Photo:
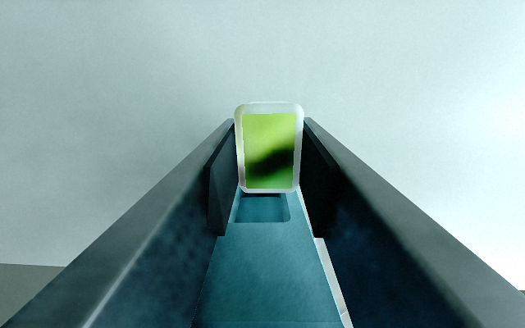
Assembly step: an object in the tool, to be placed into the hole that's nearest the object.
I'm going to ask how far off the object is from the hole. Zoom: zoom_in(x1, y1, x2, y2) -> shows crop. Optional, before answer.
zoom_in(150, 70, 340, 260)
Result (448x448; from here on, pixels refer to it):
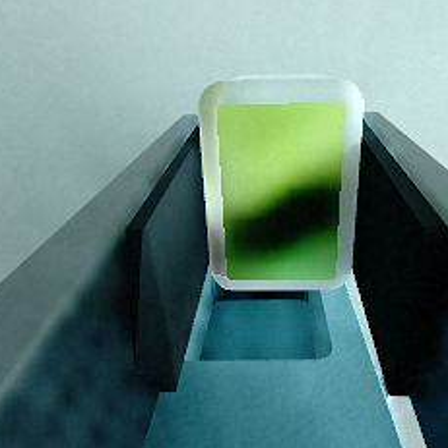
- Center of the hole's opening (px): (254, 281)
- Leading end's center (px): (279, 239)
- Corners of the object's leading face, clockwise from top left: (240, 205), (318, 205), (345, 294), (217, 294)
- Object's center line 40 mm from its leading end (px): (279, 91)
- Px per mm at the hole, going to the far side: 1.8
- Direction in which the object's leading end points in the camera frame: [0.02, 0.93, 0.37]

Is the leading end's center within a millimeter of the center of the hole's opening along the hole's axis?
No
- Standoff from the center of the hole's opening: 10 mm
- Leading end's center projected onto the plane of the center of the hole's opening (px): (280, 271)
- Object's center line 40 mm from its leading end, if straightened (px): (278, 91)

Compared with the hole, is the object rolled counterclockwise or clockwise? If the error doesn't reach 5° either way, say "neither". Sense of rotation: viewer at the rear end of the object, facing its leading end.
neither

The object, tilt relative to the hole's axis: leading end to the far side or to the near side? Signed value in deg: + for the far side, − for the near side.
+1

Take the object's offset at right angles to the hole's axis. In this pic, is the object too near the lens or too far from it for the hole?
Too far
